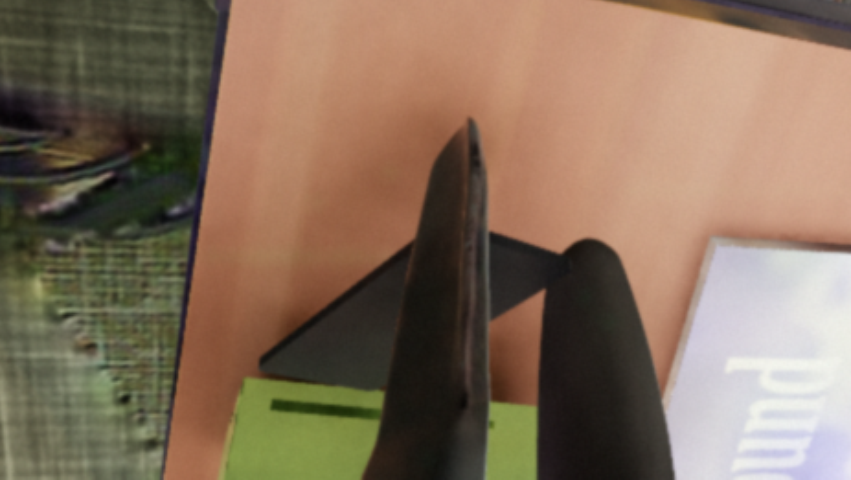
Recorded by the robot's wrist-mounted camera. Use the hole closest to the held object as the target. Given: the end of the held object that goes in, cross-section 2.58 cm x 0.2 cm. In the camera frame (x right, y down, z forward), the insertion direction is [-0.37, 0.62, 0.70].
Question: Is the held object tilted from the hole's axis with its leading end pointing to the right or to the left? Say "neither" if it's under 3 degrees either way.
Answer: Left
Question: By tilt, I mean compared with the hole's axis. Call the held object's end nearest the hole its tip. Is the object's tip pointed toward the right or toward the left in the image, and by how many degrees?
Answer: Toward the left, 17°
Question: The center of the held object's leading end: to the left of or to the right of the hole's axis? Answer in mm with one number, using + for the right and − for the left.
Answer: -5.3
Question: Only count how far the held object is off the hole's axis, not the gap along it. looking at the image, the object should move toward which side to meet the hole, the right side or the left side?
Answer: the right side
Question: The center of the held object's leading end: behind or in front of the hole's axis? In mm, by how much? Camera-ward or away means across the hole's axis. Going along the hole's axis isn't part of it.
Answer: 9.0 mm in front
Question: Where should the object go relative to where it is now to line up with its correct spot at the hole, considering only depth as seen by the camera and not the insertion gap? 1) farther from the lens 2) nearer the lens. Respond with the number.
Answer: 1
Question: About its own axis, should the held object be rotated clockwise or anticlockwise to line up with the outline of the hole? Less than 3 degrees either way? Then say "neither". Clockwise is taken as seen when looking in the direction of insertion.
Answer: neither
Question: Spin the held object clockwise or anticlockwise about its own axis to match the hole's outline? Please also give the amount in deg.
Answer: 2 degrees clockwise
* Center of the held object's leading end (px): [316, 377]
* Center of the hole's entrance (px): [328, 409]
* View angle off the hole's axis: 21 degrees
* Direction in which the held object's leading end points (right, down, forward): [-0.63, 0.51, 0.59]
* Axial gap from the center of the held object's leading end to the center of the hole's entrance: 36.2 mm
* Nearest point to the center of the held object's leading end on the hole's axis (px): [358, 348]
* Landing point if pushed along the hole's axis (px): [290, 437]
